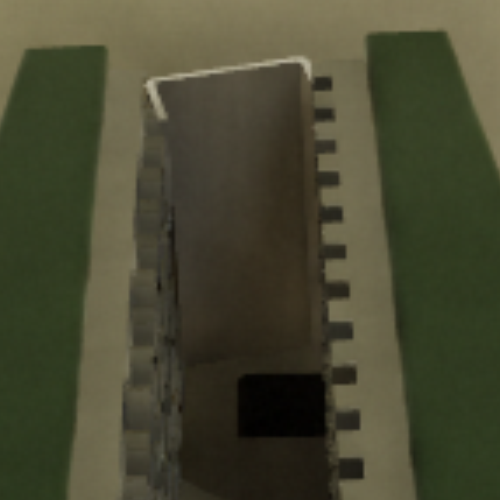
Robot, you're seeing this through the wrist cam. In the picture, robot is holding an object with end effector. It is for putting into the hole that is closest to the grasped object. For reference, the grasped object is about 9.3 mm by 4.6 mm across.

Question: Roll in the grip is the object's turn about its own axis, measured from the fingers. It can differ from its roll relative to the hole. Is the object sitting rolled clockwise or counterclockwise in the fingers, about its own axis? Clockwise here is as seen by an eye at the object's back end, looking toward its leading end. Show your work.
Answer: Across its leading end, its midline runs from (171, 388) to (327, 362)
Square in the fingers, that would run from (170, 379) to (329, 372)
So it's rolled about 11° counterclockwise
Answer: Counterclockwise

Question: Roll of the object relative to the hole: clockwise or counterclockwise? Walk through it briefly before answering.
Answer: Across its leading end, its midline runs from (171, 388) to (327, 362)
Matched to the hole, that would run from (170, 379) to (329, 372)
So it's rolled about 12° counterclockwise
Answer: Counterclockwise

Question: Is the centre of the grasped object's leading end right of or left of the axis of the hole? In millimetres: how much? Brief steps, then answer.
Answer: Leading end at (249, 375), hole at (335, 403)
Gap along the axis ≈ 1.7 mm
Pushed straight in, it lands at (250, 400)
Its miss has a component of 85.5 px left
Scale that way ≈ 17.05 px/mm
Offset = 85.5 / 17.05 = 5.0 mm
Answer: Left, 5.0 mm

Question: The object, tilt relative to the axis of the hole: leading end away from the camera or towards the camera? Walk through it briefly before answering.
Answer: Leading end at (249, 375)
10 mm back along its center line: (242, 231)
If it were straight, that would be at (247, 227)
The difference has a component of 4.5 px towards the camera
At about 8.77 px/mm, that's 4.5 / 8.77 = 0.5 mm
Its back end leans asin(0.5 / 10) = 3° that way, so its leading end points away from the camera
Answer: Away

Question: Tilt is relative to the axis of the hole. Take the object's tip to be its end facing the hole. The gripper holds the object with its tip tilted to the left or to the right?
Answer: The tip is tilted to the right.

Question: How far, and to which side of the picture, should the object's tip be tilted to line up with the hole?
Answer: 2° to the left

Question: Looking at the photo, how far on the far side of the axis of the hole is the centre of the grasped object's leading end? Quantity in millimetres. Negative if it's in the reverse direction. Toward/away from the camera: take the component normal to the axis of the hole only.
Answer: 0.5
